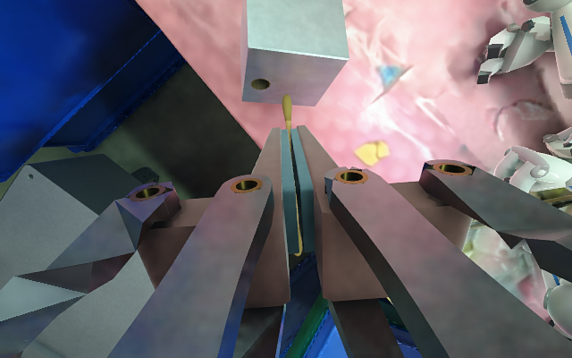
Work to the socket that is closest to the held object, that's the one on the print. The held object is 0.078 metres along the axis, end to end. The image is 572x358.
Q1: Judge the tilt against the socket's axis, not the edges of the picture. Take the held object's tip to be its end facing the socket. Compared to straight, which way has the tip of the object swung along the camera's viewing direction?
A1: Toward the camera
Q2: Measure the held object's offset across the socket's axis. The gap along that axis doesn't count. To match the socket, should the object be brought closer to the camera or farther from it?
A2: Closer
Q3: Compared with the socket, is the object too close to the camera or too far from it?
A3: Too far
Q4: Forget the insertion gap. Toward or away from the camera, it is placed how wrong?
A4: Too far away from the camera
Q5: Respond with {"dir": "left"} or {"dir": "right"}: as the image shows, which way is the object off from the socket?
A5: {"dir": "right"}
